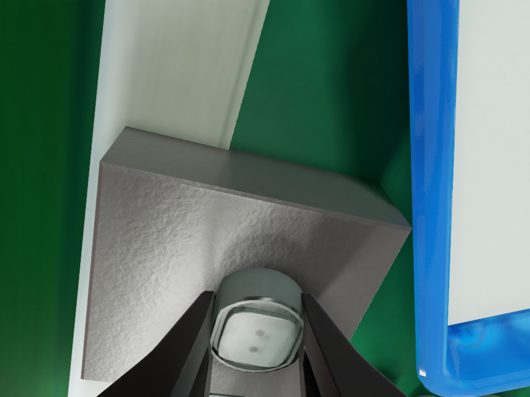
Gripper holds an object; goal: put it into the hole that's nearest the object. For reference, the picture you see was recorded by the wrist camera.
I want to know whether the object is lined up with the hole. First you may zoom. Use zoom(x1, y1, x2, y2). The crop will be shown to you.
zoom(50, 67, 380, 397)
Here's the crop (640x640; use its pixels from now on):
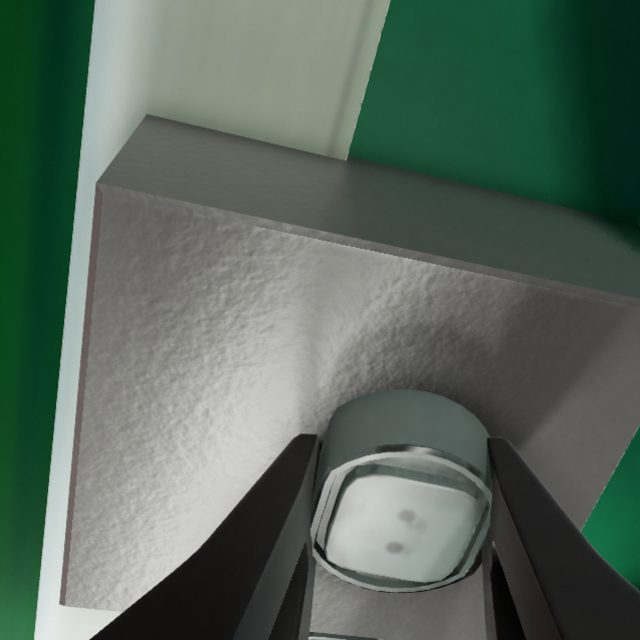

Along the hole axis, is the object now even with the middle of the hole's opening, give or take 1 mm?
Yes

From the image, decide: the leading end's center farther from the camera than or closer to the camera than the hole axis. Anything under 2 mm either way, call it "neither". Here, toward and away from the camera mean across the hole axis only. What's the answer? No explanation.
Closer
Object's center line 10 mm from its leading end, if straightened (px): (405, 510)
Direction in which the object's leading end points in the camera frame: [-0.01, -0.48, 0.88]
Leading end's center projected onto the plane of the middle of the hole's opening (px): (400, 454)
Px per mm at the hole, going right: 6.2
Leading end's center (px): (401, 457)
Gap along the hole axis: 0.7 mm

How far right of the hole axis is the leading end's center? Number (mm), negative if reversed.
-0.4

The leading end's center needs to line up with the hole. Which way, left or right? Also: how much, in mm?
0.4 mm right

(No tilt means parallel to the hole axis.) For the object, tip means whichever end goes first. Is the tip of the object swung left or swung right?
It's swung right.
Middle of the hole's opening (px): (409, 527)
